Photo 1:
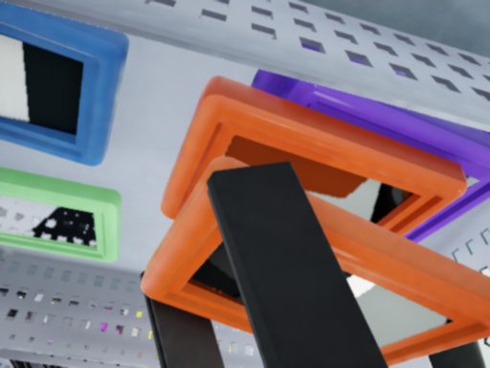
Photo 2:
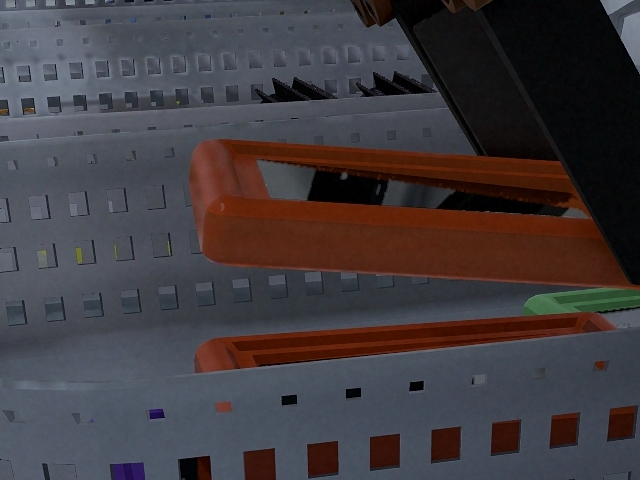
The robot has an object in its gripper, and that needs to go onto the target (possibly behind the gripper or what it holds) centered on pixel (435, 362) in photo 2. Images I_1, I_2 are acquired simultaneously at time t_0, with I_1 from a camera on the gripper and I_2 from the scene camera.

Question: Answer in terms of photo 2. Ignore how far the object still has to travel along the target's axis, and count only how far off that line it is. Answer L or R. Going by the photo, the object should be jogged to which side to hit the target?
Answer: R
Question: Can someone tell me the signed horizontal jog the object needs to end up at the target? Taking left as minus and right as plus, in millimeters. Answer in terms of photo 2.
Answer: +2 mm
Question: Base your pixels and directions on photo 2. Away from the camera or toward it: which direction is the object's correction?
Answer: Away from the camera.
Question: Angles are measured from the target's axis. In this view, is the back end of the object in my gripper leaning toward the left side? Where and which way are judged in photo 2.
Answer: No
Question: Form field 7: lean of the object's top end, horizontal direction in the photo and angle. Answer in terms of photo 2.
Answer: Right, 6°
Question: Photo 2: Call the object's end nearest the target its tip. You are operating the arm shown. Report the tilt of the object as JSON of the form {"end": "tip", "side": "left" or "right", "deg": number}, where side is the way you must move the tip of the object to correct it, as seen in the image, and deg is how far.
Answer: {"end": "tip", "side": "right", "deg": 6}
